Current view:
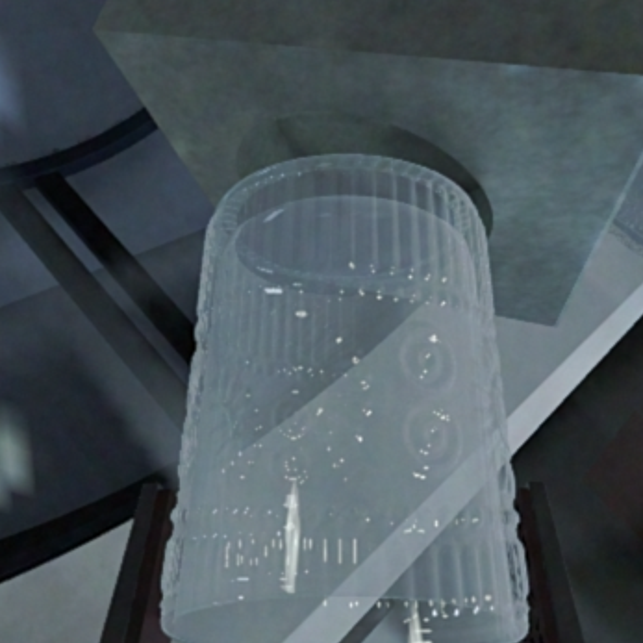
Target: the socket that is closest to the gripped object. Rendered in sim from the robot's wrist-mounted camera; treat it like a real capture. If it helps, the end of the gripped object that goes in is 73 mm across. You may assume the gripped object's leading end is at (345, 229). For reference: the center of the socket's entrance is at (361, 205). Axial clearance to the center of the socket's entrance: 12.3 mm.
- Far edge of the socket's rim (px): (343, 258)
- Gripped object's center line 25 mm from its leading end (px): (344, 318)
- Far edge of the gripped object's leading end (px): (331, 280)
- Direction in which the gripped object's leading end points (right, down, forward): [0.01, -0.97, 0.26]
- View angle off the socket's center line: 60 degrees
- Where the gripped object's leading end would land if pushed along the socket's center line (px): (357, 190)

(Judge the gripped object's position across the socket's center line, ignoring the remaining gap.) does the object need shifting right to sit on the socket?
yes

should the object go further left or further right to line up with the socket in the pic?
further right

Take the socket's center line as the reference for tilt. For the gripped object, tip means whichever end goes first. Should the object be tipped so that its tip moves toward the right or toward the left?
Its tip should move toward the right.

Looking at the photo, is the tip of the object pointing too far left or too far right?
It's pointing too far left.

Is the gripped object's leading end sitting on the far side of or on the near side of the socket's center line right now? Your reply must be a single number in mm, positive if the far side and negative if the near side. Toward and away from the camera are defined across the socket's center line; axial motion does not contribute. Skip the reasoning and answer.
-7.3

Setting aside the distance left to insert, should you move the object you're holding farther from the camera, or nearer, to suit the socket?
Farther

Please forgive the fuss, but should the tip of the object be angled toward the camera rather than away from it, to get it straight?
Yes
